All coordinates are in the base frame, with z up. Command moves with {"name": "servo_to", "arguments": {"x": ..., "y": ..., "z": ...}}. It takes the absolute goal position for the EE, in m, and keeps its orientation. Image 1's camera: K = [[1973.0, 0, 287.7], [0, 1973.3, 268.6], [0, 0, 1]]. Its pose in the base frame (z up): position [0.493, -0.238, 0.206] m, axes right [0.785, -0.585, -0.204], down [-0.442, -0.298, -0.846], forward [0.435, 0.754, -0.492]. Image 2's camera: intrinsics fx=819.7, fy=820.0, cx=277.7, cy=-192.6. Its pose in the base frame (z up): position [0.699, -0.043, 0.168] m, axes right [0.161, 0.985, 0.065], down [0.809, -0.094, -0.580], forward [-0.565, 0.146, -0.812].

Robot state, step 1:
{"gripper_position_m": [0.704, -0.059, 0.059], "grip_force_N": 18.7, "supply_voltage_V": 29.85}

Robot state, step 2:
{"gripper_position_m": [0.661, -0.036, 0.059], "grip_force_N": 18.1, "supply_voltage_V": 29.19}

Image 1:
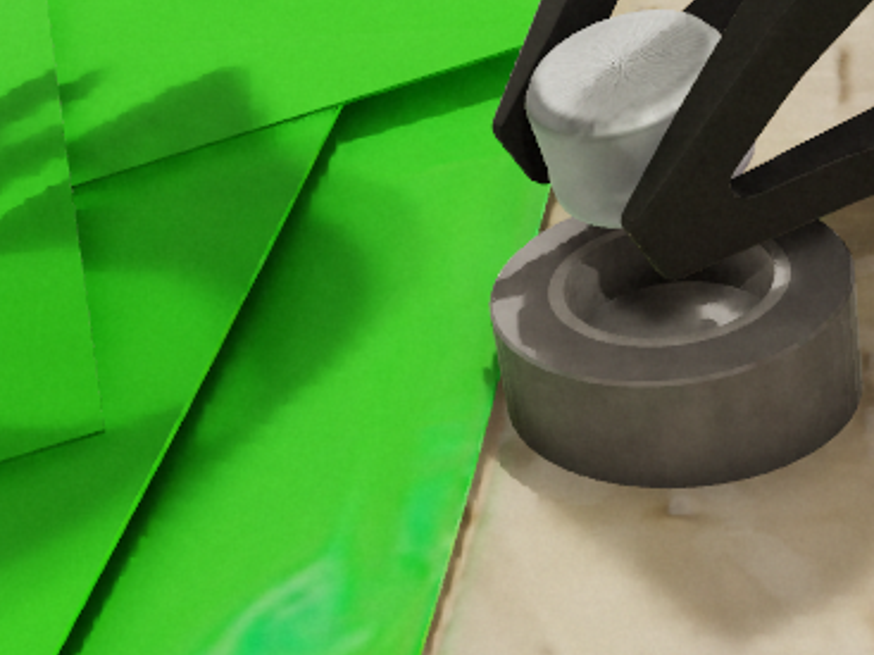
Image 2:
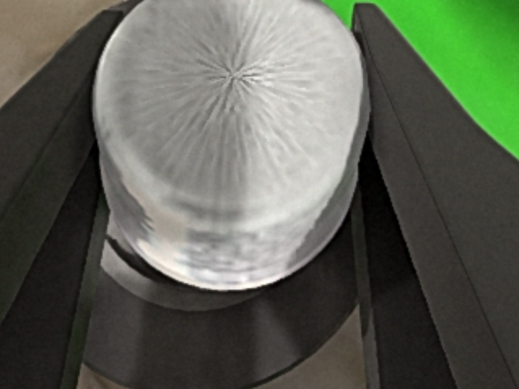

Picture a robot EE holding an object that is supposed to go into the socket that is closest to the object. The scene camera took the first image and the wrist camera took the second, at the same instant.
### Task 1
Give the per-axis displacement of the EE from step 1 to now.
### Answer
[-0.043, 0.023, 0.000]

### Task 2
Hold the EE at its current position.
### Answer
{"name": "servo_to", "arguments": {"x": 0.661, "y": -0.036, "z": 0.059}}
